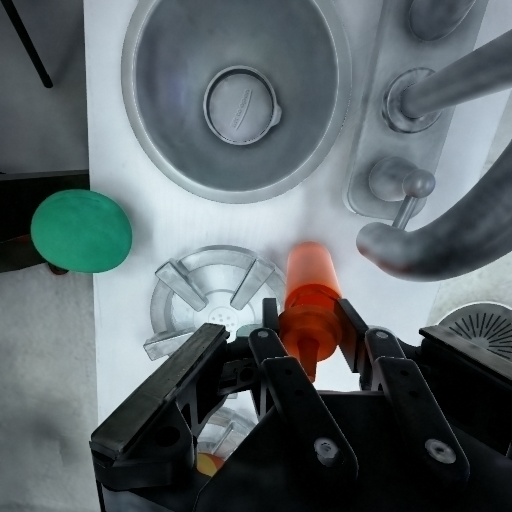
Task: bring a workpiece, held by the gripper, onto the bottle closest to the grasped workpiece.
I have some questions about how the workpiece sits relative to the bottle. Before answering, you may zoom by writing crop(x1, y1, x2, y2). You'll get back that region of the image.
crop(240, 270, 380, 410)
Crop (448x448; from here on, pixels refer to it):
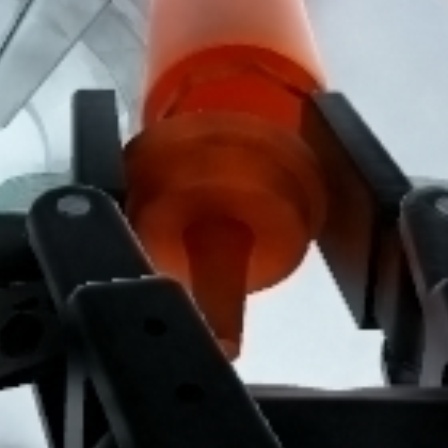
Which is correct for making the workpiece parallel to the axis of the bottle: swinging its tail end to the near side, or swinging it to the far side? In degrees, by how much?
15 degrees to the near side
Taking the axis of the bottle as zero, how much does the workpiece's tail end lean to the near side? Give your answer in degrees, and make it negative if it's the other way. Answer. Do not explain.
-15
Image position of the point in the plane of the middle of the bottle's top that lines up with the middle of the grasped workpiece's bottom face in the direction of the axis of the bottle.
(207, 142)
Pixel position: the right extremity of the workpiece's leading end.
(323, 172)
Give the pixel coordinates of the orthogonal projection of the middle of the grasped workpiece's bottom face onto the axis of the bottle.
(247, 181)
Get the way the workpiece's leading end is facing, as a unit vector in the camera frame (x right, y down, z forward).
[0.07, -0.54, 0.84]
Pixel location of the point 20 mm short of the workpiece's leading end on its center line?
(225, 286)
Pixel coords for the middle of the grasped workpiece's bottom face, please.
(215, 185)
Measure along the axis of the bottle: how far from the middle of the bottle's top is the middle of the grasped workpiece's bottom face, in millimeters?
14 mm
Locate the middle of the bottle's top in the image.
(237, 139)
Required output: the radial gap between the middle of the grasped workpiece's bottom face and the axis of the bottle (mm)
5
